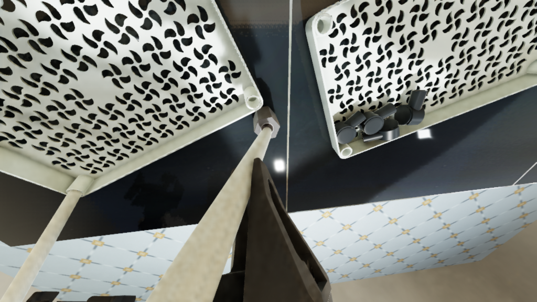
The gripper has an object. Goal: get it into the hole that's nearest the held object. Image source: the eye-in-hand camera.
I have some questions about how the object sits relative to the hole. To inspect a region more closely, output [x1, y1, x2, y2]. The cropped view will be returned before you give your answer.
[210, 80, 310, 180]
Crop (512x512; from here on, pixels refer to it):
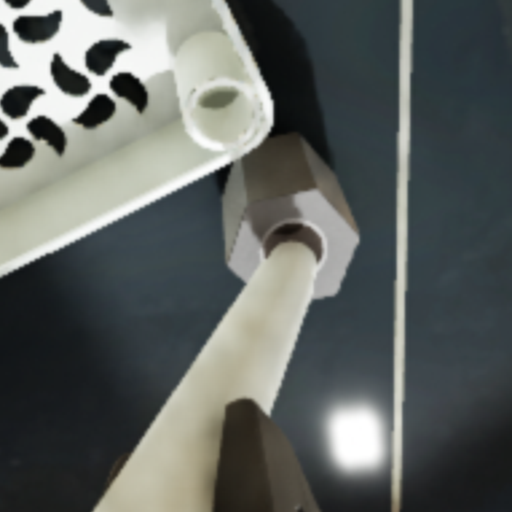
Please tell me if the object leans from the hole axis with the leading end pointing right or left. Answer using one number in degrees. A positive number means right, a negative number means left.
10
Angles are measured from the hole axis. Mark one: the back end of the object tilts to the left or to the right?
left
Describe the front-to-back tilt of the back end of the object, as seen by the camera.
Leaning toward the camera
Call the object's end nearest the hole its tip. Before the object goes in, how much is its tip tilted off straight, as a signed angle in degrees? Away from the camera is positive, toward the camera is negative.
+14°
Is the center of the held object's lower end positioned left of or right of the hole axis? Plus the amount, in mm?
1.0 mm left
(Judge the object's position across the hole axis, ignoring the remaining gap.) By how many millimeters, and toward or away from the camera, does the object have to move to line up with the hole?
1.9 mm toward the camera.
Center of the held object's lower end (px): [292, 265]
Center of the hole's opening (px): [293, 251]
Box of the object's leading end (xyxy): [267, 240, 317, 289]
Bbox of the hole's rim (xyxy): [263, 222, 323, 278]
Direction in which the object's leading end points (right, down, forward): [0.11, -0.35, 0.93]
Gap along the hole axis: 4.1 mm
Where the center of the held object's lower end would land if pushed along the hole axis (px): [291, 258]
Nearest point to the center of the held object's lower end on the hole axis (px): [295, 257]
